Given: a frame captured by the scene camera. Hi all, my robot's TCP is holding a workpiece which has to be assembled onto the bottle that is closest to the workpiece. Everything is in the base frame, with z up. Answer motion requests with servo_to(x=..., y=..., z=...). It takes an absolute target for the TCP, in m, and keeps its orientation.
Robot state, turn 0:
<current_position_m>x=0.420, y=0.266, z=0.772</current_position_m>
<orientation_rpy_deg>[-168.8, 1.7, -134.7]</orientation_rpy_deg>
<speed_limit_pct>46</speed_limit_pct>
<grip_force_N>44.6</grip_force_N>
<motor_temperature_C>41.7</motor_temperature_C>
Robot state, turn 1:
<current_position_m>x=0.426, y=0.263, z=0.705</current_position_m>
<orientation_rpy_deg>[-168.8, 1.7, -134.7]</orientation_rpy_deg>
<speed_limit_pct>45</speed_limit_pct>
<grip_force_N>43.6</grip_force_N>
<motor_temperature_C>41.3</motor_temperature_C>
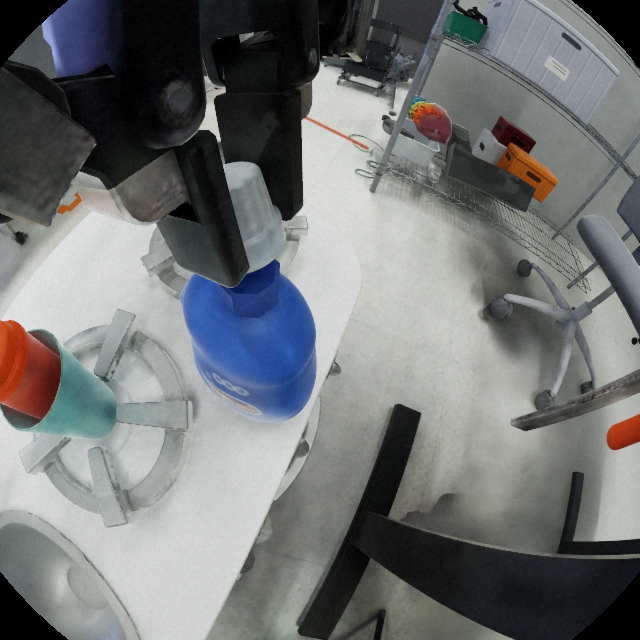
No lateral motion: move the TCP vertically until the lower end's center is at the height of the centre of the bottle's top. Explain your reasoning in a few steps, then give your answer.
Now at x=0.426, y=0.263, z=0.705
Move by x=0.000, y=0.000, z=-0.004
x: 0.426 + 0.000 = 0.426
y: 0.263 + 0.000 = 0.263
z: 0.705 - 0.004 = 0.701
So: servo_to(x=0.426, y=0.263, z=0.701)

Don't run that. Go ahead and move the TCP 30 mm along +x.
servo_to(x=0.456, y=0.263, z=0.705)
